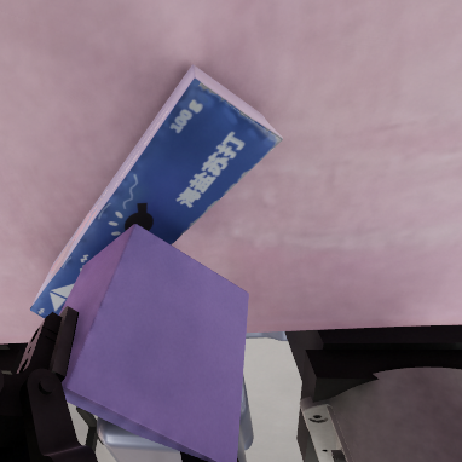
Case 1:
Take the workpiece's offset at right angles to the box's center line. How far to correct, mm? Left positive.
24.6 mm

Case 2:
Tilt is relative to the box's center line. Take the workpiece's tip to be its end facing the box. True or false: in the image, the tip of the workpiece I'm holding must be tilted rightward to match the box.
False

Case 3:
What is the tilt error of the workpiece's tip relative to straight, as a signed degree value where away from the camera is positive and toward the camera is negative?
-17.3°

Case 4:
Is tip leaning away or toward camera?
toward

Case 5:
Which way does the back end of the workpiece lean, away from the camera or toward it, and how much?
Away from the camera, 17.3 degrees.
